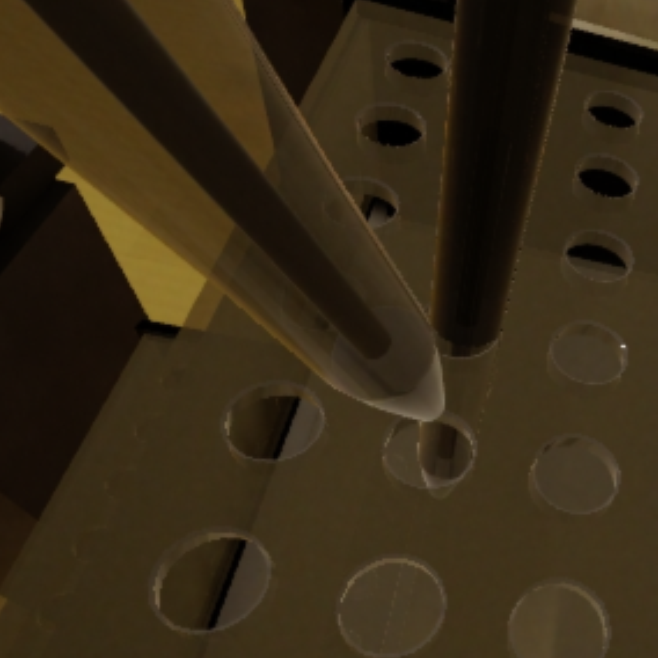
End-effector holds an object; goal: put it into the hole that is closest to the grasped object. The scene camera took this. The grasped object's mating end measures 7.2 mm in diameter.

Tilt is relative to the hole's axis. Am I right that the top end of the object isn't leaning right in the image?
Yes
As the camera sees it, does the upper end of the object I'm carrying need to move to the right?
Yes
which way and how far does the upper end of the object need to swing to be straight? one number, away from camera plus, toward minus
+12°
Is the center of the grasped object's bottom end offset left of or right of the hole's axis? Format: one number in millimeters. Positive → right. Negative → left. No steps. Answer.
0.0
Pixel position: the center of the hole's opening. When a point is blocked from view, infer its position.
(429, 447)
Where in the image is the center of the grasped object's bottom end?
(431, 408)
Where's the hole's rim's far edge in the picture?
(430, 410)
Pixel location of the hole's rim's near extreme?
(428, 486)
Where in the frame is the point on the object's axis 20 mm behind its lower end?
(361, 328)
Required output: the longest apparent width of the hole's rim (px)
88
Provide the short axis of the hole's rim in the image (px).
75
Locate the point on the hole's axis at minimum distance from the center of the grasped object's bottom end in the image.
(431, 405)
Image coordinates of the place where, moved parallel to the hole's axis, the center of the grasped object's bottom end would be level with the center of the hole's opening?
(429, 450)
